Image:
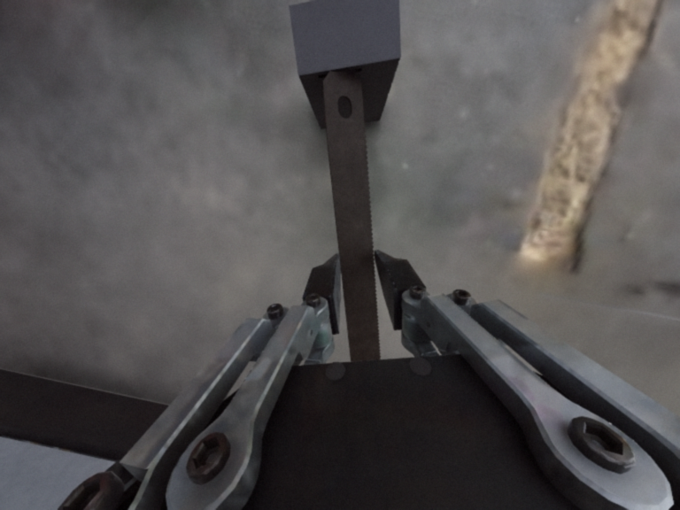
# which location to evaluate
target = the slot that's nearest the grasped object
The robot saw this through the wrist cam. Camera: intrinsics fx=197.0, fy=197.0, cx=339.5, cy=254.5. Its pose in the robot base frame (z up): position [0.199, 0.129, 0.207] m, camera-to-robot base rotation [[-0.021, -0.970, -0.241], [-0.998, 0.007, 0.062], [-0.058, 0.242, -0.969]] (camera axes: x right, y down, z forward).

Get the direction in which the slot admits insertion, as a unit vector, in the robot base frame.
[1.00, 0.09, 0.00]
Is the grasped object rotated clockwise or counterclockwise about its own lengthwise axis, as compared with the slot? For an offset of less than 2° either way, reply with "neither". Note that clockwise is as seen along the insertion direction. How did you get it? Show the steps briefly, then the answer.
Across its leading end, its midline runs from (327, 71) to (355, 74)
Matched to the slot, that would run from (326, 75) to (356, 70)
So it's rolled about 22° clockwise
Answer: clockwise
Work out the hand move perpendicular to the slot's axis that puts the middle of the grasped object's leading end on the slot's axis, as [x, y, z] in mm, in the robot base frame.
[-0.1, 0.9, -0.4]
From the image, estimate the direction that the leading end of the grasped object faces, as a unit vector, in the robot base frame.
[1.00, 0.08, 0.00]
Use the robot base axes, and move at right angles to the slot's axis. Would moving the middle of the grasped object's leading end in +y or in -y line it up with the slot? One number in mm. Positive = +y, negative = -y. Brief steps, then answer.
Move right ≈ -0.9 mm, along [0.09, -1.00, 0.00]
Move away from the camera ≈ 0.4 mm, along [0.00, 0.00, -1.00]
y: -0.9 × -1.0 + 0.4 × 0.0 = 0.9 mm
Answer: +0.9
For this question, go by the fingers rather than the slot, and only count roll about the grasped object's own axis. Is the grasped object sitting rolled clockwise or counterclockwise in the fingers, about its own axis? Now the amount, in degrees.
21° clockwise
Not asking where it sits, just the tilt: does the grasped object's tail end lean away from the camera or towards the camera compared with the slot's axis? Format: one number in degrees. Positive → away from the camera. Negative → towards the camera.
0
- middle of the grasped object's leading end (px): (341, 73)
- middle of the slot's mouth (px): (339, 73)
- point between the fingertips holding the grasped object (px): (357, 255)
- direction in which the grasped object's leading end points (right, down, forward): [-0.10, -0.97, -0.24]
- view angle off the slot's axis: 61°
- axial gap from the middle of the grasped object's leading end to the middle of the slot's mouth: 0.3 mm
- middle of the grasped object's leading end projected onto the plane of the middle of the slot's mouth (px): (341, 72)
